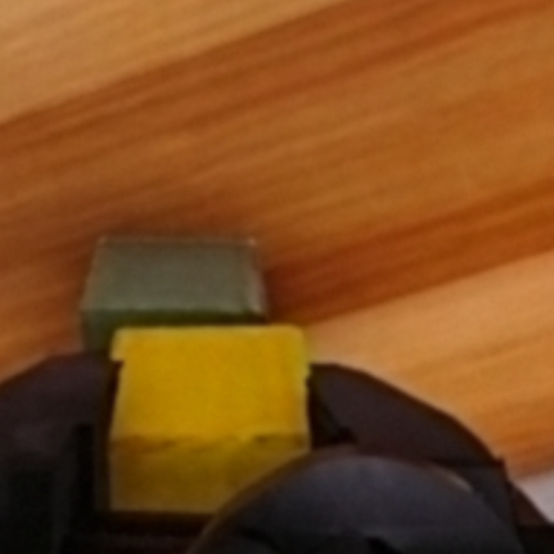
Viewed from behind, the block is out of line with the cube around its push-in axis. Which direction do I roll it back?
Clockwise
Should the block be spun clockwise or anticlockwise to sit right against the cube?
clockwise
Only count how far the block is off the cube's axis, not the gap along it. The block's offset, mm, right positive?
6.0 mm
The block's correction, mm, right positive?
-6.0 mm
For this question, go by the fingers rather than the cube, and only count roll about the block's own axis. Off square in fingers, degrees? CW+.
-2°
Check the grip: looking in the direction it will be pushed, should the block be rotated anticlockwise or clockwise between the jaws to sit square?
It should be rotated clockwise between the jaws.
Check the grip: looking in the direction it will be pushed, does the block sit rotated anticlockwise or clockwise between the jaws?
It sits rotated anticlockwise between the jaws.
